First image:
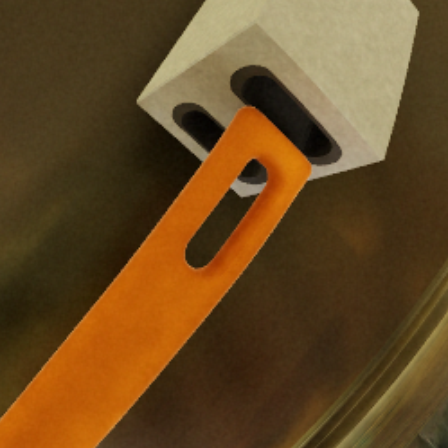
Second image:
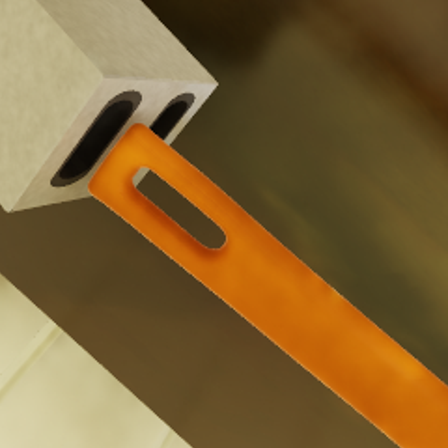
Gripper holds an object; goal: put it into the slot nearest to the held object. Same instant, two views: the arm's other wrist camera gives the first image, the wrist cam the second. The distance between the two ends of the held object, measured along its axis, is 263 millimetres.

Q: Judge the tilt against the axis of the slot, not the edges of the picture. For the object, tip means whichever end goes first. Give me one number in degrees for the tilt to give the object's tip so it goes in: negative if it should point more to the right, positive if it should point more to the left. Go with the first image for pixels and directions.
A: +8°
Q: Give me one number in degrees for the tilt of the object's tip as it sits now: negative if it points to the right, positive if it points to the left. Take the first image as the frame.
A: -8°
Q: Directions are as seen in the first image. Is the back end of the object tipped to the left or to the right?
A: left
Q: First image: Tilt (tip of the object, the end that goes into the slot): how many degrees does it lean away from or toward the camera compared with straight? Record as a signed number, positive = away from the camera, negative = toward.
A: -15°
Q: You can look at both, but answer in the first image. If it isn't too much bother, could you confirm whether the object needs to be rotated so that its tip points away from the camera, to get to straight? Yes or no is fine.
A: Yes
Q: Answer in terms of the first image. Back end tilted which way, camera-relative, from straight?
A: Away from the camera.
